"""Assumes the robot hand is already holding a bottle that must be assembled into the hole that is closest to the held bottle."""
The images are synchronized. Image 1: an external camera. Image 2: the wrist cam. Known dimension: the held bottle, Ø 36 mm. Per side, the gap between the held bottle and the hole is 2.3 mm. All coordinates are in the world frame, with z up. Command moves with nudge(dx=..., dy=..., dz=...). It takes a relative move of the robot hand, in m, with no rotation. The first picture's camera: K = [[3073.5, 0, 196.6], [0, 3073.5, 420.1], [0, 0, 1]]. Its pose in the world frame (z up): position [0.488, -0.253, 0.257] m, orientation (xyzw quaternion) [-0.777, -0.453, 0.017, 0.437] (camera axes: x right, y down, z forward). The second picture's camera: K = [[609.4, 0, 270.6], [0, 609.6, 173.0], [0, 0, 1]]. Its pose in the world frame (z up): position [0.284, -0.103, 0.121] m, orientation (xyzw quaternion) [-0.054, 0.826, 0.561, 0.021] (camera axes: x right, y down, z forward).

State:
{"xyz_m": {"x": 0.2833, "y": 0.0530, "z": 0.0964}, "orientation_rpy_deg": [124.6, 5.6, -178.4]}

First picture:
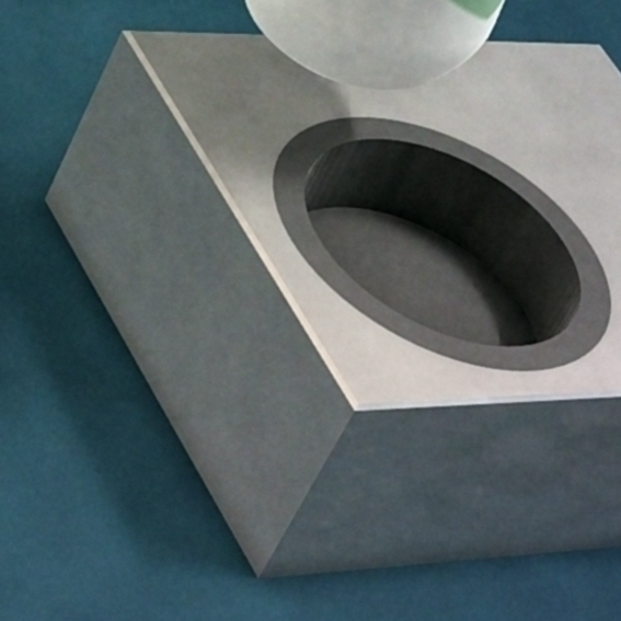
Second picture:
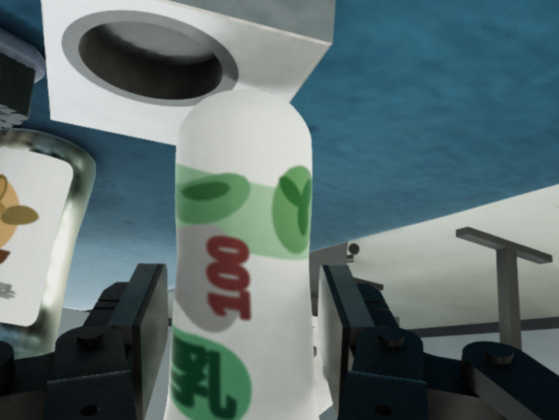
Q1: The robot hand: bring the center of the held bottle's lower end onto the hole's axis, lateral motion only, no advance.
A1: nudge(dx=0.0277, dy=0.0022, dz=0.0000)

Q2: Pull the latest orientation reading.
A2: [124.6, 5.6, -178.4]

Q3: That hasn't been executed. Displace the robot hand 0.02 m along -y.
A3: nudge(dx=0.0000, dy=-0.0200, dz=0.0000)
